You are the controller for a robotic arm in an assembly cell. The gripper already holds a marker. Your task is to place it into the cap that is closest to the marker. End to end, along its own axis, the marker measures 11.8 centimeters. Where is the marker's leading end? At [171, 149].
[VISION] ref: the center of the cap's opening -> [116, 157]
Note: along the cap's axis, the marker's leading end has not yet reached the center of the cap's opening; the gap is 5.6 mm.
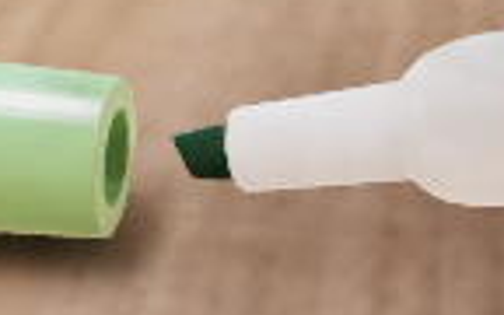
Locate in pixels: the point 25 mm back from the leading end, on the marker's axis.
[427, 119]
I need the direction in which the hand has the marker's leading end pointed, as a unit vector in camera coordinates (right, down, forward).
[-0.98, 0.13, 0.14]
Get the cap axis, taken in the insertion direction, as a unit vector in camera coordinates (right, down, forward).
[-1.00, -0.09, 0.03]
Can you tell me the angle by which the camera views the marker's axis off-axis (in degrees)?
72°
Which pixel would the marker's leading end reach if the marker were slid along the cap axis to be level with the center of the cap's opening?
[113, 144]
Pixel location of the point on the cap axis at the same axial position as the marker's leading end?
[173, 162]
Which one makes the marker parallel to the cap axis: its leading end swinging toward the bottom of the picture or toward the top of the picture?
Up
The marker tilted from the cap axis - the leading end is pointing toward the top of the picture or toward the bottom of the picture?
Down
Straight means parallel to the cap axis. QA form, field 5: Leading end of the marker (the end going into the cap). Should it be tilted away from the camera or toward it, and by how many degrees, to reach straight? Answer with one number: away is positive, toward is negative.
-8°
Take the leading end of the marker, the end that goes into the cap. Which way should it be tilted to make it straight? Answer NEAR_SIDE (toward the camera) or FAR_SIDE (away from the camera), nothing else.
NEAR_SIDE
